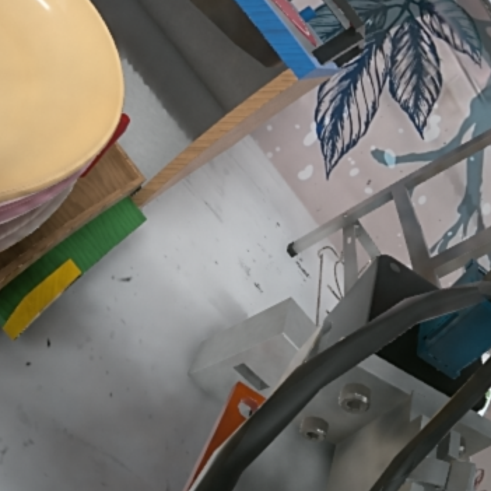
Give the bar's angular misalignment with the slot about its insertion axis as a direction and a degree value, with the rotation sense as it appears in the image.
anticlockwise 18 deg

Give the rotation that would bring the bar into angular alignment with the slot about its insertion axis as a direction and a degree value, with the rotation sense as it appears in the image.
clockwise 18 deg

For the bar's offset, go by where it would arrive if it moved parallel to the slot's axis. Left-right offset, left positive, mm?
-3.3 mm

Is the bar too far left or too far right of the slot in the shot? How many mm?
Right, 3.3 mm

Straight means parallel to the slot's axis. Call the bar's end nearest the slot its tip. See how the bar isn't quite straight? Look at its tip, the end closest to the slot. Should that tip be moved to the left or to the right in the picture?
Left

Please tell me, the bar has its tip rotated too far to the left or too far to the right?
Too far to the right.
